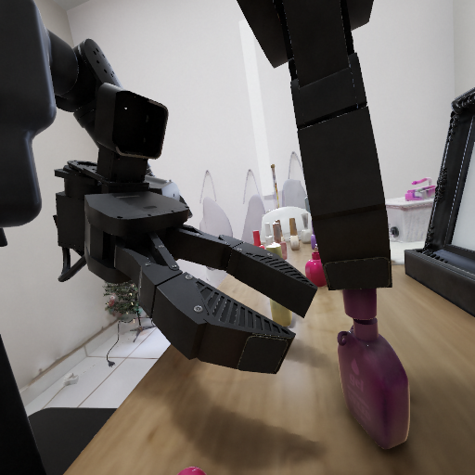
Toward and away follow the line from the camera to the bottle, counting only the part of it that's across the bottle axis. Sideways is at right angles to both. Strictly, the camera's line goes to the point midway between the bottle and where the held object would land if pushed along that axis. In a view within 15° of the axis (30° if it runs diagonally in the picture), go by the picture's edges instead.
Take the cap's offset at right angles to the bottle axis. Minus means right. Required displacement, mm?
-1.9 mm
